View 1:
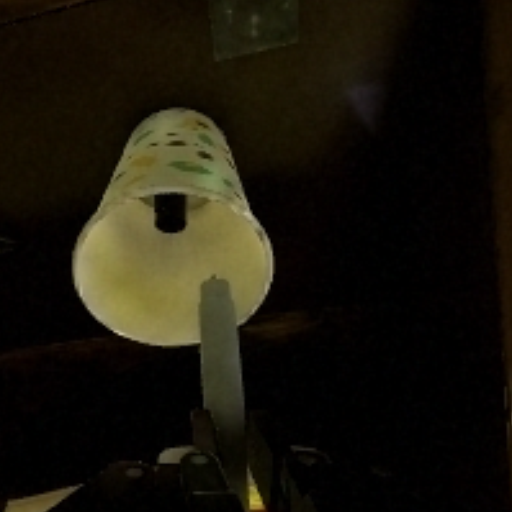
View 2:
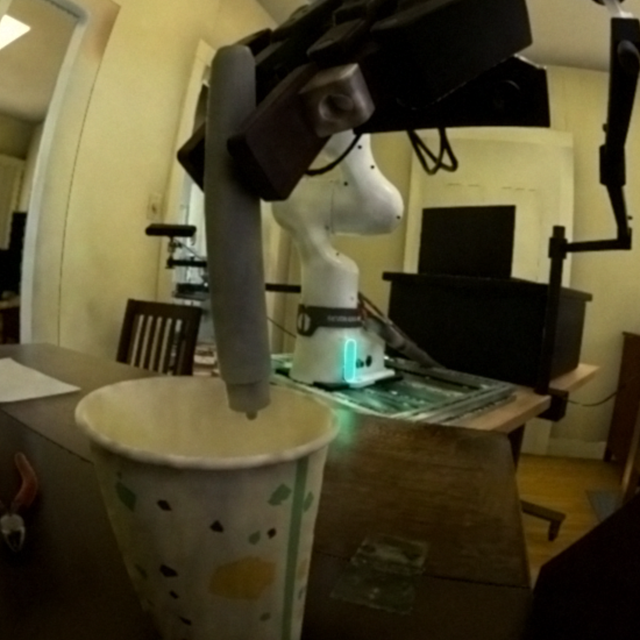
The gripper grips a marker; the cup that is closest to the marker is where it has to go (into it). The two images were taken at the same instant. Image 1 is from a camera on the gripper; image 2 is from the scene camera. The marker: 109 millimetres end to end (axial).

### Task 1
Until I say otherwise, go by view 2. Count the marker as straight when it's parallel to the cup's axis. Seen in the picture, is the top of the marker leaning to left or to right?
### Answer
left
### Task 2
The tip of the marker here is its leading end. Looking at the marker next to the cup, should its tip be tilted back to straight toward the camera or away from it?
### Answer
Its tip should be tilted back toward the camera.
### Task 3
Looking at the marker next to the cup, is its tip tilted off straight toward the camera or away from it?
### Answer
Its tip is tilted off away from the camera.
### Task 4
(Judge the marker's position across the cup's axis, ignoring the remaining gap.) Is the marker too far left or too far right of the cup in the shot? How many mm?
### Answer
Right, 14.6 mm
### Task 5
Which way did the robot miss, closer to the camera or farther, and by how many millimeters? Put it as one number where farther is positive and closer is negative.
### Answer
-11.1 mm
